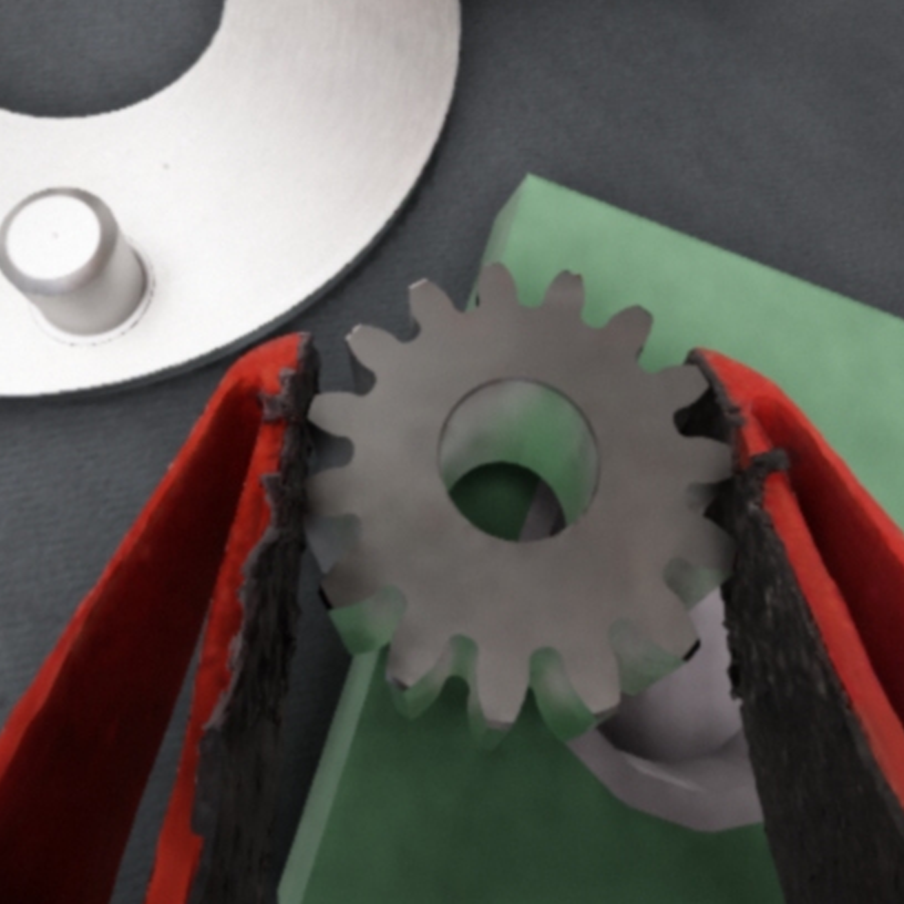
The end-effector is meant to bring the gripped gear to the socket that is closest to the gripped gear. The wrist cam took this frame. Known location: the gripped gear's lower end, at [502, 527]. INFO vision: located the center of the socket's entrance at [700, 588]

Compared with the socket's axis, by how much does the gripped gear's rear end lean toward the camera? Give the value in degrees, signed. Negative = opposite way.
11.8

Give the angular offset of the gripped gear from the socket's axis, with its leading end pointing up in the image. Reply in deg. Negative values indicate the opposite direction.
-13.3

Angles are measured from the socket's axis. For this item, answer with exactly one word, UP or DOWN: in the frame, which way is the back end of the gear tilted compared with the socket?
UP

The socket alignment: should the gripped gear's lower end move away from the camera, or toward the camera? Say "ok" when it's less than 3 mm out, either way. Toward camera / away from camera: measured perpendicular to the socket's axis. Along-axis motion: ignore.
Away

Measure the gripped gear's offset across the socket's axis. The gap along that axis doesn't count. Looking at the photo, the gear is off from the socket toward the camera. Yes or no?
Yes

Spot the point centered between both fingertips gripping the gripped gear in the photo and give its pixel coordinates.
[508, 393]

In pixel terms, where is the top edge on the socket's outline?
[697, 417]

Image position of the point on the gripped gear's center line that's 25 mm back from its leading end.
[518, 457]

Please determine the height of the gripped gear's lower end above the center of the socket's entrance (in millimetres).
12 mm

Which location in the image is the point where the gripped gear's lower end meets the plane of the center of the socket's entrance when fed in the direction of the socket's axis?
[480, 527]

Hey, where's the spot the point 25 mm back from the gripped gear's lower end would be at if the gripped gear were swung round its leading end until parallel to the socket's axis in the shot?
[569, 529]
